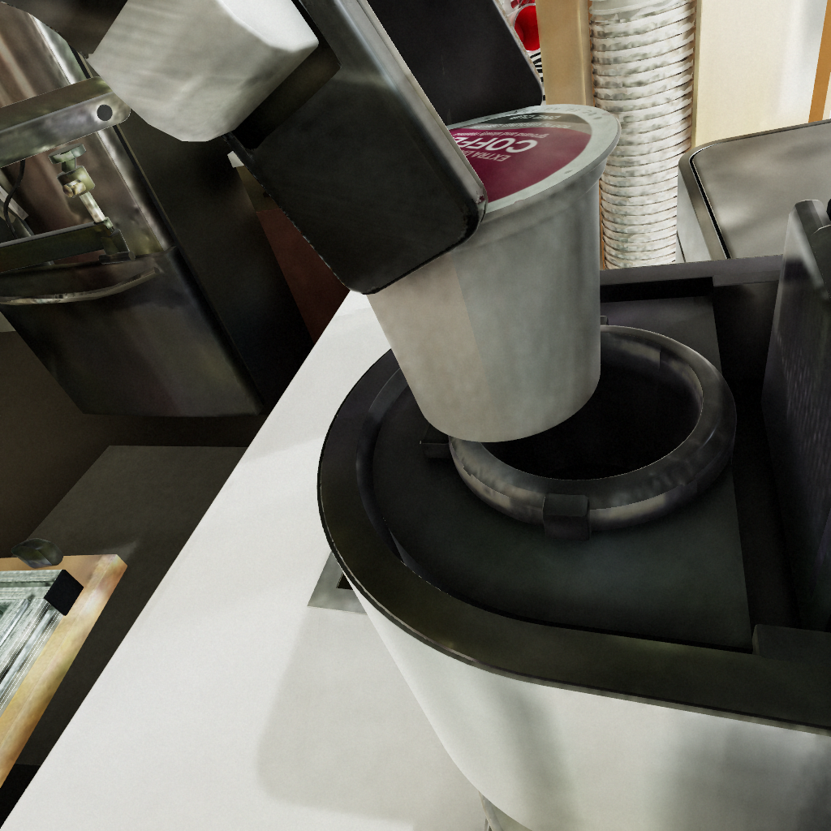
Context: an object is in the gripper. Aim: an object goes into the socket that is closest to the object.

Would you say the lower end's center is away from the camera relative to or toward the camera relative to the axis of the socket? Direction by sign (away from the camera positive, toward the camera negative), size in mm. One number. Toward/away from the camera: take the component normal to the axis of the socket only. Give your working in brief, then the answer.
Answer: Lower end at (506, 381), socket at (579, 395)
Gap along the axis ≈ 6.7 mm
Pushed straight in, it lands at (511, 405)
Its miss has a component of 0.2 px away from the camera
Scale that way ≈ 3.07 px/mm
Offset = 0.2 / 3.07 = 0.1 mm
Answer: 0.1
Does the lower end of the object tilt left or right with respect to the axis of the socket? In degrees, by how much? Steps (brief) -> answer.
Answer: Lower end at (506, 381)
30 mm back along its center line: (474, 247)
If it were straight, that would be at (479, 247)
The difference has a component of 4.9 px left
At about 5.8 px/mm, that's 4.9 / 5.8 = 0.8 mm
Its top leans asin(0.8 / 30) = 2° that way, so its lower end points right
Answer: Right, 2°
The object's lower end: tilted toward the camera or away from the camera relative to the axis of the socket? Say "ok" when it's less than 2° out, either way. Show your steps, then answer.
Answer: Lower end at (506, 381)
30 mm back along its center line: (474, 247)
If it were straight, that would be at (479, 247)
The difference has a component of 1.3 px away from the camera
At about 2.54 px/mm, that's 1.3 / 2.54 = 0.5 mm
Its top leans asin(0.5 / 30) = 1° that way, so its lower end points toward the camera
Answer: ok
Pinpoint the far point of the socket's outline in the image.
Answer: (565, 334)
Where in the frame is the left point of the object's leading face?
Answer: (419, 397)
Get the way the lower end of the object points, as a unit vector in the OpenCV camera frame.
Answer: [0.28, 0.75, 0.60]
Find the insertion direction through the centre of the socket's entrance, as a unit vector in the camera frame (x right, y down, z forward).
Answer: [0.25, 0.74, 0.62]
